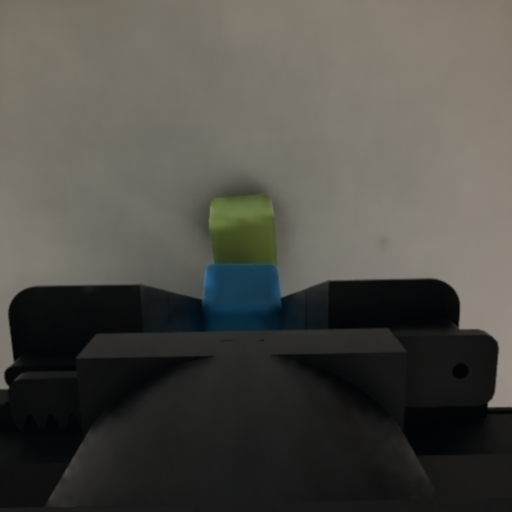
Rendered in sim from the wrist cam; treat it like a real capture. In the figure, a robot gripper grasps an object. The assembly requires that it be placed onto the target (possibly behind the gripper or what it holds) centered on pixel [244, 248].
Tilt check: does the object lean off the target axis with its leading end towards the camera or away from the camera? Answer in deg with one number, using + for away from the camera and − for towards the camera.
-5
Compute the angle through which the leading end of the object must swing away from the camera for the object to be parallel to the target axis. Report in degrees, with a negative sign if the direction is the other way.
5
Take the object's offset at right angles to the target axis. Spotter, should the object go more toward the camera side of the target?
Yes
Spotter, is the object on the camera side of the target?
No
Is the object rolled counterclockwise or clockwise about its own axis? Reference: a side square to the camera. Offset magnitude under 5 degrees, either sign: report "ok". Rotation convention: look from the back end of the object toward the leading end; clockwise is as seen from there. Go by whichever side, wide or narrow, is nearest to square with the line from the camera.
ok
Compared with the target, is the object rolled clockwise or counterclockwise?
clockwise
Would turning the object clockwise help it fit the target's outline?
No.
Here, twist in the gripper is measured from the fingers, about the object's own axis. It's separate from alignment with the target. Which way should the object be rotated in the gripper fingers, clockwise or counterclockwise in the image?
Counterclockwise
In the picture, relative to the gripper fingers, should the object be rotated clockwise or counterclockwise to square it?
It should be rotated counterclockwise.
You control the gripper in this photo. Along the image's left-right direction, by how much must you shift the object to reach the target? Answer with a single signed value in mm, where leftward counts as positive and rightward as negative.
-2 mm
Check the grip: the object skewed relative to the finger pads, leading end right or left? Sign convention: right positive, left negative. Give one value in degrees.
-1
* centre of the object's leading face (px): (241, 289)
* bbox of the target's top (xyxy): [209, 218, 277, 277]
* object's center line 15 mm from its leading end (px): (241, 315)
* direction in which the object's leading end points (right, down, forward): [-0.03, -0.56, 0.83]
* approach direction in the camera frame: [-0.05, -0.49, 0.87]
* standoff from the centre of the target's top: 21 mm
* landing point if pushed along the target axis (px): (240, 261)
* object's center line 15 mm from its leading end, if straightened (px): (242, 312)
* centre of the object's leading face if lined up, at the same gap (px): (246, 275)
